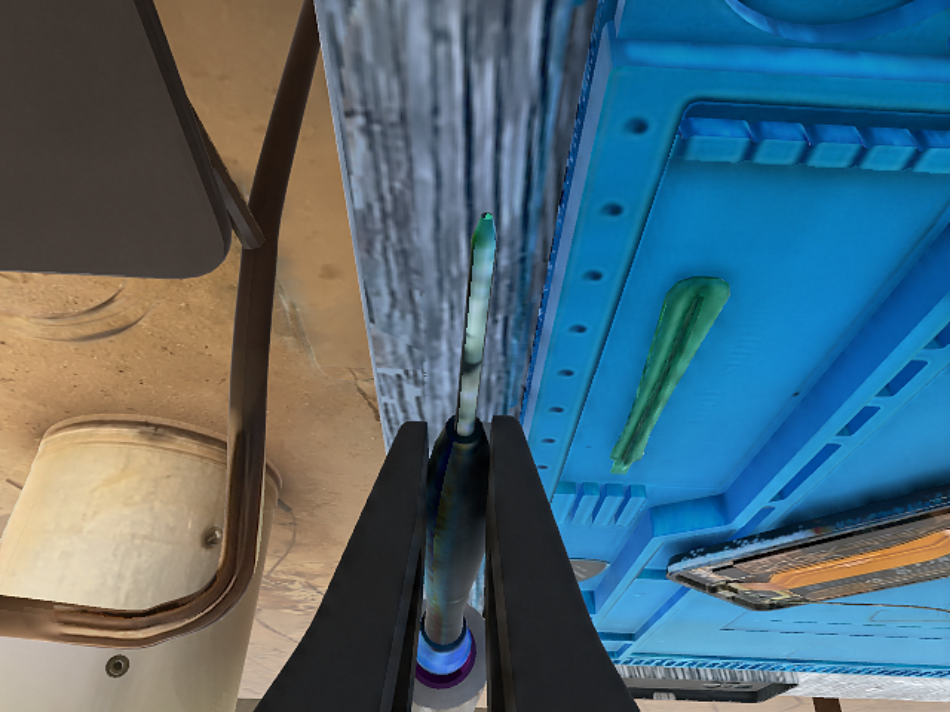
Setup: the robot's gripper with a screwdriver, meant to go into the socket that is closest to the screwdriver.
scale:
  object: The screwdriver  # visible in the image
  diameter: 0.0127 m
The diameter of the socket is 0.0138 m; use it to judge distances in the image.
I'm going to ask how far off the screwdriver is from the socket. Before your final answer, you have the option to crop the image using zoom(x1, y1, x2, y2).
zoom(360, 550, 510, 700)
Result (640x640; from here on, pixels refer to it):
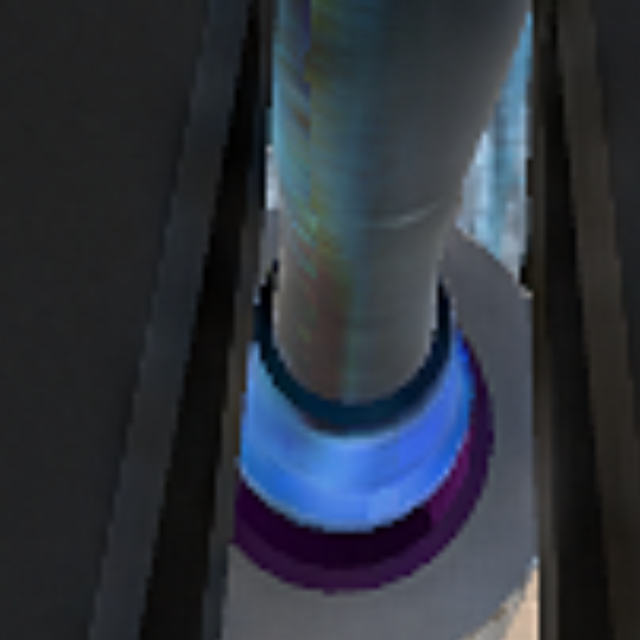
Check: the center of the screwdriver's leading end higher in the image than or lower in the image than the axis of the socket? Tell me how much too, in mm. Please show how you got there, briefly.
Leading end at [344, 403], socket at [342, 427]
Gap along the axis ≈ 7.6 mm
Pushed straight in, it lands at [341, 433]
Its miss has a component of 6.0 px toward the bottom of the picture
Scale that way ≈ 19.96 px/mm
Offset = 6.0 / 19.96 = 0.3 mm
Final answer: lower, 0.3 mm
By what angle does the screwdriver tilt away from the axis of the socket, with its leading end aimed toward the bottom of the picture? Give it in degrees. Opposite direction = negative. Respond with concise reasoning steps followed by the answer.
Leading end at [344, 403]
30 mm back along its center line: [368, 183]
If it were straight, that would be at [361, 254]
The difference has a component of 72.7 px toward the top of the picture
At about 23.75 px/mm, that's 72.7 / 23.75 = 3.1 mm
Its back end leans asin(3.1 / 30) = 6° that way, so its leading end points toward the bottom of the picture
Final answer: 6
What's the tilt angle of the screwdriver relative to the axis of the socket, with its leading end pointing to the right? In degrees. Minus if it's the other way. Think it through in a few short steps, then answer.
Leading end at [344, 403]
30 mm back along its center line: [368, 183]
If it were straight, that would be at [361, 254]
The difference has a component of 5.8 px to the right
At about 23.12 px/mm, that's 5.8 / 23.12 = 0.3 mm
Its back end leans asin(0.3 / 30) = 1° that way, so its leading end points to the left
Final answer: -1
